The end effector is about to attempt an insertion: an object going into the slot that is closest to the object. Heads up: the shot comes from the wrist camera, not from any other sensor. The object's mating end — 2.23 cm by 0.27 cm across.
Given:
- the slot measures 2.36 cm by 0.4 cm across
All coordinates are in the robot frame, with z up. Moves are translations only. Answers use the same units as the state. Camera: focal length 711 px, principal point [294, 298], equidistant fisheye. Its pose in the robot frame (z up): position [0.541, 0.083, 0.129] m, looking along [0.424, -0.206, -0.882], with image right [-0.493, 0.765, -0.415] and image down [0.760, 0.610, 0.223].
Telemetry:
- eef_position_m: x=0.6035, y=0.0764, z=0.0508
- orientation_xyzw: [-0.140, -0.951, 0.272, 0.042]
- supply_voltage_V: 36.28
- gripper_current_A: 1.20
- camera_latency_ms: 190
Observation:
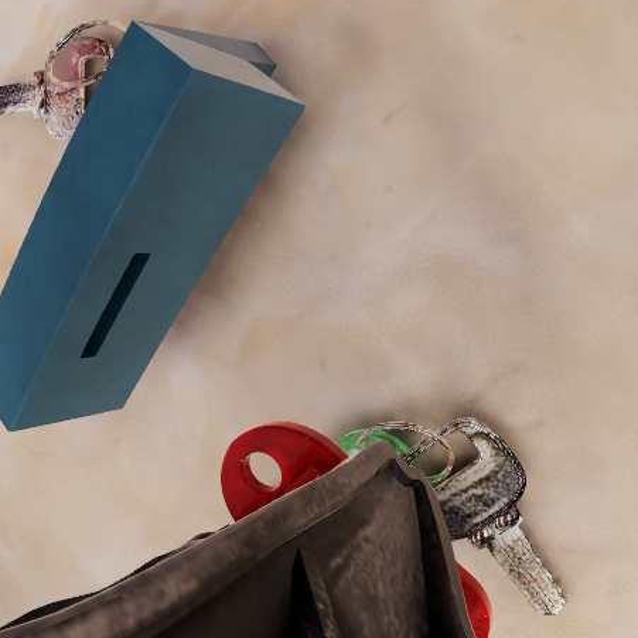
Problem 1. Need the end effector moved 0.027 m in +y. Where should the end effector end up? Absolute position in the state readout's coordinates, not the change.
x=0.6035, y=0.1034, z=0.0508
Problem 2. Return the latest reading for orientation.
[-0.140, -0.951, 0.272, 0.042]
